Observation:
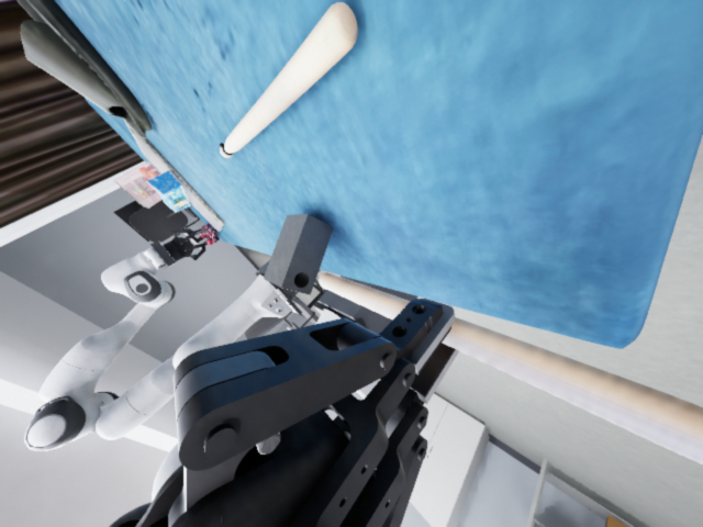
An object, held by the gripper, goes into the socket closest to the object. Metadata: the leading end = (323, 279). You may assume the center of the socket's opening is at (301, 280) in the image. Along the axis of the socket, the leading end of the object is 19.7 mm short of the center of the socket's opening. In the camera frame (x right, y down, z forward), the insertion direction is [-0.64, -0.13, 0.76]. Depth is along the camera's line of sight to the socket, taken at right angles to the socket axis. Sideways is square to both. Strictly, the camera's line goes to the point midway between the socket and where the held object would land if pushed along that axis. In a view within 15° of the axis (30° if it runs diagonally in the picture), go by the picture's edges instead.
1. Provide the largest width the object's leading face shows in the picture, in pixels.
13 px

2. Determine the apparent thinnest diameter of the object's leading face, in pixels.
11 px

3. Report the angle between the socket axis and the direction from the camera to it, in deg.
30°

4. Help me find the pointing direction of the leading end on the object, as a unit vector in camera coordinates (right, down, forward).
[-0.63, -0.16, 0.76]

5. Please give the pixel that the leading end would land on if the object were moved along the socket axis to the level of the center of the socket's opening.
(313, 275)

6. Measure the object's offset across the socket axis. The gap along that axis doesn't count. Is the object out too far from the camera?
Yes

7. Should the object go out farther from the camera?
No

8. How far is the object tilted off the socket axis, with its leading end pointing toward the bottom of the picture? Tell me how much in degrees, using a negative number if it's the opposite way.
-2

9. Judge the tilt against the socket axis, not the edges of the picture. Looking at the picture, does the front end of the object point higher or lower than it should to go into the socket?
higher
